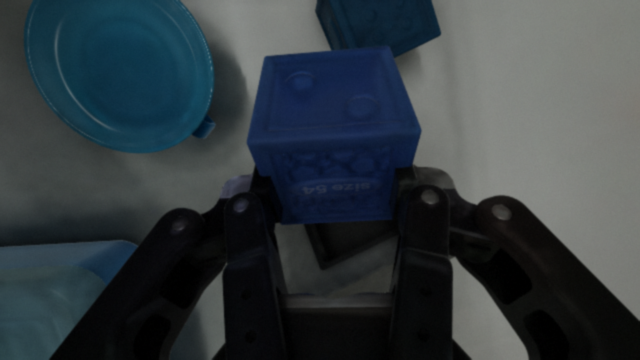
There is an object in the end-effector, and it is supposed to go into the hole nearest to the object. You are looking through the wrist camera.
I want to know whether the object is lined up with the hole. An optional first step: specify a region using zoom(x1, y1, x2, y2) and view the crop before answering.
zoom(210, 0, 470, 260)
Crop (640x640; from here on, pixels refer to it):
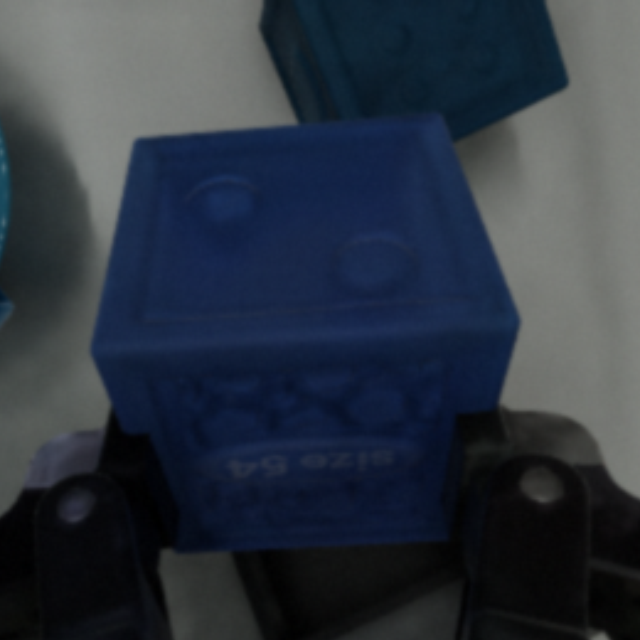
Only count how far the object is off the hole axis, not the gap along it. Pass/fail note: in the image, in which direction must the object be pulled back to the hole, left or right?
Right
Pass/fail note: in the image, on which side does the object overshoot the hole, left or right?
Left
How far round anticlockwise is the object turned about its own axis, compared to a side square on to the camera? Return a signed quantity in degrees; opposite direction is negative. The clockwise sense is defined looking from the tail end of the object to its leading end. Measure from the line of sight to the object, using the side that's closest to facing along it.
0.8
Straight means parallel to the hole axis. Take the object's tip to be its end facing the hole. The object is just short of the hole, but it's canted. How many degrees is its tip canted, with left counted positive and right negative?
+13.3°
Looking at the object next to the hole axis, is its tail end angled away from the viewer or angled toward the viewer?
Toward
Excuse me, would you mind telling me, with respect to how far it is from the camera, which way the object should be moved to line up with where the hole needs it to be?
Nearer the camera
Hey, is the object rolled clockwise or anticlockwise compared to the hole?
Clockwise
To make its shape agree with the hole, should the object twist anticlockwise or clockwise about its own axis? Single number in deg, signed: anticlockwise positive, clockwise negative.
18.8
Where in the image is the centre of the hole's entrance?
(349, 490)
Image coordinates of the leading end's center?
(307, 437)
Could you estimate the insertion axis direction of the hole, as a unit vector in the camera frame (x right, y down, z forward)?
[0.32, 0.59, 0.74]
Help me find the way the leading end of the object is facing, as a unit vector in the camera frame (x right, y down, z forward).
[0.08, 0.62, 0.78]
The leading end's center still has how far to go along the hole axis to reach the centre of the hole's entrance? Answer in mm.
18.1 mm
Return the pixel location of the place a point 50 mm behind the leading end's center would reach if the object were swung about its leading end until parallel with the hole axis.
(217, 242)
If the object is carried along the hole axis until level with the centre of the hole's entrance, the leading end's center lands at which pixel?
(328, 484)
